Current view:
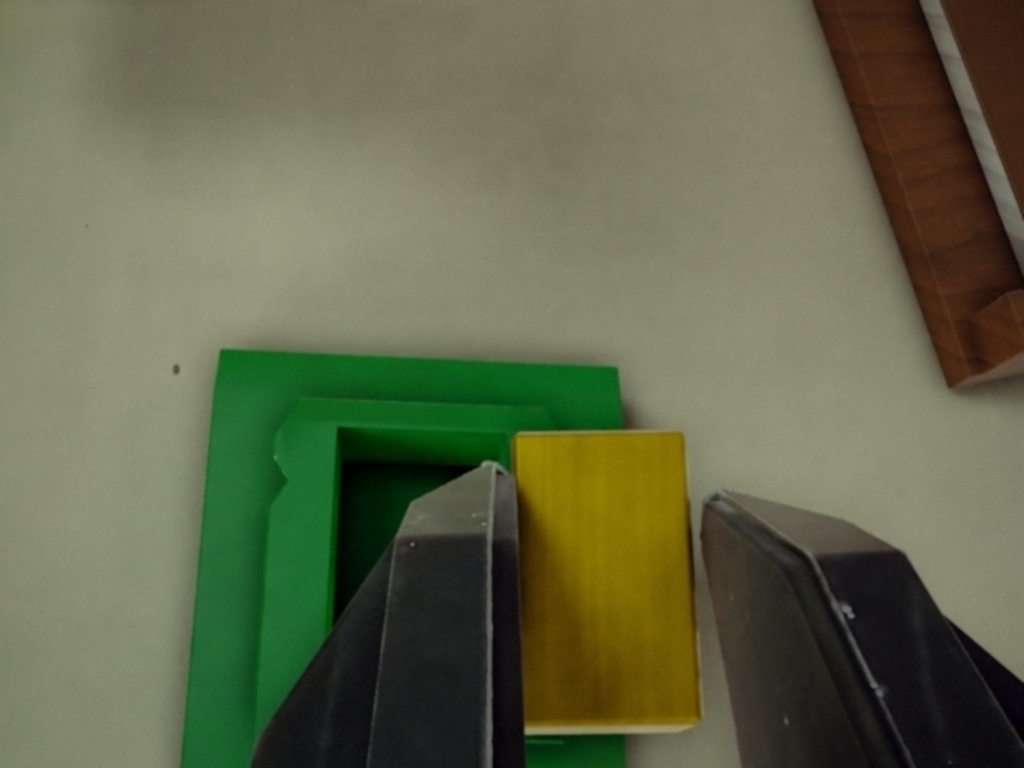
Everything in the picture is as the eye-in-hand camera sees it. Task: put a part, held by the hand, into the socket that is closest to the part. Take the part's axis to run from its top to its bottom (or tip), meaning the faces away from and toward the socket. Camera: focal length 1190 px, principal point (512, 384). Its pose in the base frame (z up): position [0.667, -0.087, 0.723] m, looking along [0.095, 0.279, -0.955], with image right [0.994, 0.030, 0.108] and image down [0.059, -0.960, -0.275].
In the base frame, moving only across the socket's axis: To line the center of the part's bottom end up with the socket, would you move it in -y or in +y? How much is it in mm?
2.7 mm +y

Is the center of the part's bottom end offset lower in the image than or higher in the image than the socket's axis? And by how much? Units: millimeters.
3.3 mm lower

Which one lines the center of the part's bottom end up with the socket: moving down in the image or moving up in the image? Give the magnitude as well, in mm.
3.3 mm up

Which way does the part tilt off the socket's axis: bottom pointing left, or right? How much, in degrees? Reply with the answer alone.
7 degrees right

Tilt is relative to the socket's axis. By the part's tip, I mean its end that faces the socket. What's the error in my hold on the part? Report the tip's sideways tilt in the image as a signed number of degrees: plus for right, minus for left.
7°

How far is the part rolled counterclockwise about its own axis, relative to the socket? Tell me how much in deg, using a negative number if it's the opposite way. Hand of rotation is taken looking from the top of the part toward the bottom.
+1

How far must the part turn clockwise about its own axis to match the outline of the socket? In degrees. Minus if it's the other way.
+1

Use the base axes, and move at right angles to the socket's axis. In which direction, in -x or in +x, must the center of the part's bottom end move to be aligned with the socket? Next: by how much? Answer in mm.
17.6 mm -x

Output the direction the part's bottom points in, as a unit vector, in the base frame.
[0.12, -0.04, -0.99]

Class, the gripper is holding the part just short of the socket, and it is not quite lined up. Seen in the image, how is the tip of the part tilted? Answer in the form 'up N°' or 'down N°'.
down 2°

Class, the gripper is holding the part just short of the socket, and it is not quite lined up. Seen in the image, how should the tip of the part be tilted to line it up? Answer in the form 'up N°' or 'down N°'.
up 2°

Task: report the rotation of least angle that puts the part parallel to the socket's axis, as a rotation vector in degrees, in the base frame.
[2, 7, 0]

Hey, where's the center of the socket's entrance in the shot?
(417, 563)

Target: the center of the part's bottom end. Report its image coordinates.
(595, 596)

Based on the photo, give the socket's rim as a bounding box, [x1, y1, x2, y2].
[319, 425, 507, 708]

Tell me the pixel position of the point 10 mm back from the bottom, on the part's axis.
(601, 579)

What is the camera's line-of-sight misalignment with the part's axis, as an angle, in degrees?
9

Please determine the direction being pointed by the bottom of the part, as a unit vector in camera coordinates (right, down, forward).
[0.01, 0.32, 0.95]

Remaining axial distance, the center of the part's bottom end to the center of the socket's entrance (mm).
Can't tell exactly from nearly end-on: probably 0 to 9 mm. A look from the side would help.

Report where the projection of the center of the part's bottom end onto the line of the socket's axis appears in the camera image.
(417, 560)

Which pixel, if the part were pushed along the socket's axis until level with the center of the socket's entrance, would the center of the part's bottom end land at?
(591, 598)
